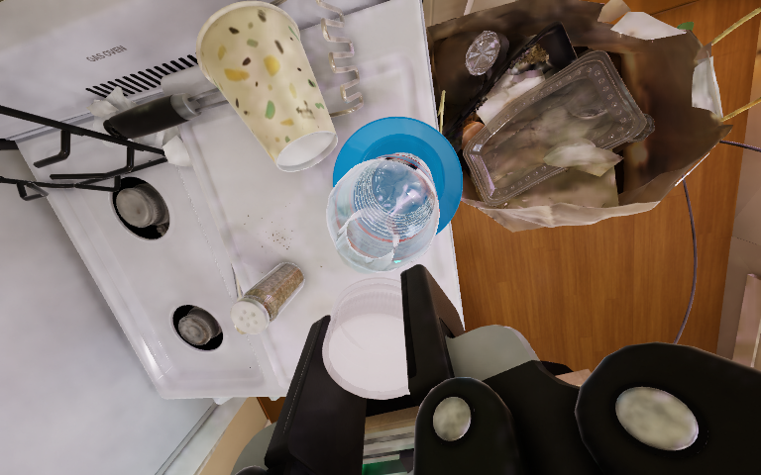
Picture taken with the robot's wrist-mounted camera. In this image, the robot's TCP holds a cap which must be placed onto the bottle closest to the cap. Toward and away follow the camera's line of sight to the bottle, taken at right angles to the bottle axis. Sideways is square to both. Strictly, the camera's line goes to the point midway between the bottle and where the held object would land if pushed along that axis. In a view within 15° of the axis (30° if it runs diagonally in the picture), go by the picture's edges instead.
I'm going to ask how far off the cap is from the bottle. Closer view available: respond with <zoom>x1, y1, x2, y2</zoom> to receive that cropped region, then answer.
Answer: <zoom>300, 180, 530, 410</zoom>
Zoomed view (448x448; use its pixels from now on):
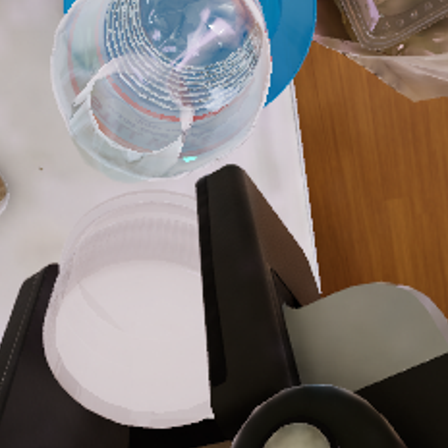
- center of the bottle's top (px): [126, 129]
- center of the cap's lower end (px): [156, 274]
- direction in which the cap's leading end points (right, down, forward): [0.06, -0.35, 0.93]
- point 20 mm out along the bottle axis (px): [102, 171]
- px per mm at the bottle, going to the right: 4.8
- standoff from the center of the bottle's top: 35.6 mm
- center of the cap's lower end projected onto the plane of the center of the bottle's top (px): [182, 170]
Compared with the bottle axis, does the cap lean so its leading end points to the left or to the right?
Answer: left
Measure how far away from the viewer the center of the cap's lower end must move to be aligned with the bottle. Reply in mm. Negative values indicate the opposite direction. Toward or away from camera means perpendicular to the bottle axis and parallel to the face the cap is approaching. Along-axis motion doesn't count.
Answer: -3.9
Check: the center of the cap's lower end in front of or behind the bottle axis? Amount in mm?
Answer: 3.9 mm behind
